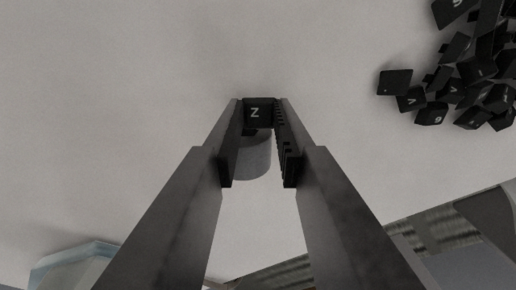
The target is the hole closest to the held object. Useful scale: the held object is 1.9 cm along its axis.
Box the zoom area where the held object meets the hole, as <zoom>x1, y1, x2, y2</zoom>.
<zoom>210, 70, 320, 180</zoom>
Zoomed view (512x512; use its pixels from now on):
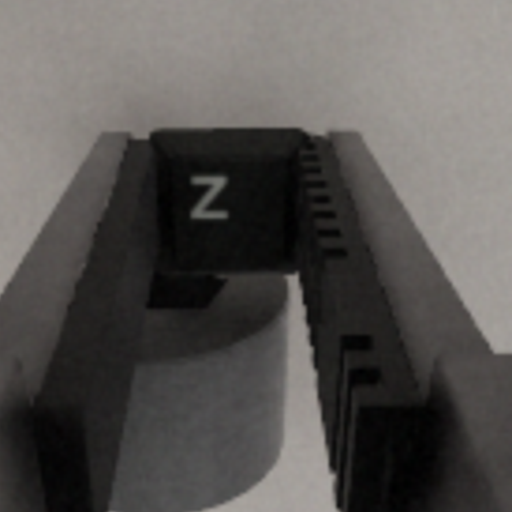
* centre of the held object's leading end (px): (230, 280)
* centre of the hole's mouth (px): (154, 285)
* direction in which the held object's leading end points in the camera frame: [0.01, 0.84, 0.54]
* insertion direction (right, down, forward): [0.01, 0.84, 0.54]
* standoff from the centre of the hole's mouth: 3 mm
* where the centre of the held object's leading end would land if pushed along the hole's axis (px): (230, 301)

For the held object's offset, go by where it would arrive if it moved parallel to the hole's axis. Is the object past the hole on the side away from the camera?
No

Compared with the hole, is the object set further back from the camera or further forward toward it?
Further forward

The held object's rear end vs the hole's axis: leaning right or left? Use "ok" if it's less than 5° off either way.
ok

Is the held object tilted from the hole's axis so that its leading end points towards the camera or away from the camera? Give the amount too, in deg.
0°
